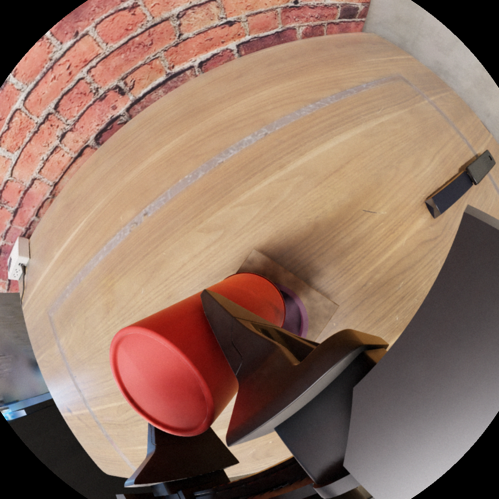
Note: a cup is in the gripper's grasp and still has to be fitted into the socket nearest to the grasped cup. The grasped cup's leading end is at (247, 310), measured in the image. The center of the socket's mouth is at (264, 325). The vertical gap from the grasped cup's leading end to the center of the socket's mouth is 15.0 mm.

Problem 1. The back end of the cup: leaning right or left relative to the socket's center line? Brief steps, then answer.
Leading end at (247, 310)
50 mm back along its center line: (229, 326)
If it were straight, that would be at (236, 319)
The difference has a component of 7.0 px left
At about 1.34 px/mm, that's 7.0 / 1.34 = 5.2 mm
Its back end leans asin(5.2 / 50) = 6° that way, so its leading end points right
Answer: Left
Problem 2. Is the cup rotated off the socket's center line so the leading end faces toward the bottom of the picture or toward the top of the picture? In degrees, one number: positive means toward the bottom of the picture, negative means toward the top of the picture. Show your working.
Leading end at (247, 310)
50 mm back along its center line: (229, 326)
If it were straight, that would be at (236, 319)
The difference has a component of 7.4 px toward the bottom of the picture
At about 1.32 px/mm, that's 7.4 / 1.32 = 5.6 mm
Its back end leans asin(5.6 / 50) = 6° that way, so its leading end points toward the top of the picture
Answer: -6
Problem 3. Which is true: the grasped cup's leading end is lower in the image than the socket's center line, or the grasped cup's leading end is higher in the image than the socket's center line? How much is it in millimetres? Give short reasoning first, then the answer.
Leading end at (247, 310), socket at (264, 325)
Gap along the axis ≈ 15.0 mm
Pushed straight in, it lands at (249, 308)
Its miss has a component of 16.3 px toward the top of the picture
Scale that way ≈ 0.94 px/mm
Offset = 16.3 / 0.94 = 17.3 mm
Answer: Higher, 17.3 mm
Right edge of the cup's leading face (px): (285, 311)
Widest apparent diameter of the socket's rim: 77 px
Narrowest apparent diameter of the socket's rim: 73 px
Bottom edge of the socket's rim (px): (264, 360)
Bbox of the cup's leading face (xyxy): [211, 272, 285, 345]
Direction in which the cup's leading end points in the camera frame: [0.25, 0.05, 0.97]
